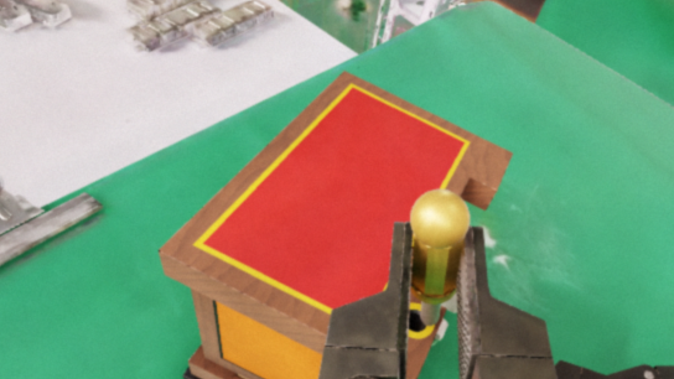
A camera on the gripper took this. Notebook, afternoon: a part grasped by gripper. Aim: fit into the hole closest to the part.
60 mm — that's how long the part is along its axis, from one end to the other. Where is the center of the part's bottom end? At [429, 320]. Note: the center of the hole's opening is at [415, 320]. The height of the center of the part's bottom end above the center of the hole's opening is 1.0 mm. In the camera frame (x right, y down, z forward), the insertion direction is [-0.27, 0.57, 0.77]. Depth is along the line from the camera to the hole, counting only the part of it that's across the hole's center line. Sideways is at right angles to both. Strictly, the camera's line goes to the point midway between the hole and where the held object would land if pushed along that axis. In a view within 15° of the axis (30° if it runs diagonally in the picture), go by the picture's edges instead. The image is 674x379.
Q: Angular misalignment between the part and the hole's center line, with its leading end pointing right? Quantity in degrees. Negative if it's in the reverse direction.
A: 11
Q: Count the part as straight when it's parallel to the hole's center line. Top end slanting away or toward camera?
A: toward
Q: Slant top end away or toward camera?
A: away
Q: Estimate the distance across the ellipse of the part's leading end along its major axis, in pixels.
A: 15 px
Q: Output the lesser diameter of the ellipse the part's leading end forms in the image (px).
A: 14 px
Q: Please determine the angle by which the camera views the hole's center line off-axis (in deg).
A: 32°
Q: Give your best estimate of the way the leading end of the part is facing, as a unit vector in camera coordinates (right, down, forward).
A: [-0.03, 0.56, 0.83]
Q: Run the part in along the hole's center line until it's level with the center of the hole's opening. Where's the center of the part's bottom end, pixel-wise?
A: [428, 322]
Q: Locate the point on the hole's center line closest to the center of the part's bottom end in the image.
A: [416, 318]
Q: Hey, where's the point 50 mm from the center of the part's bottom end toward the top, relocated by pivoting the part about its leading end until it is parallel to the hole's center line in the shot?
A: [487, 225]
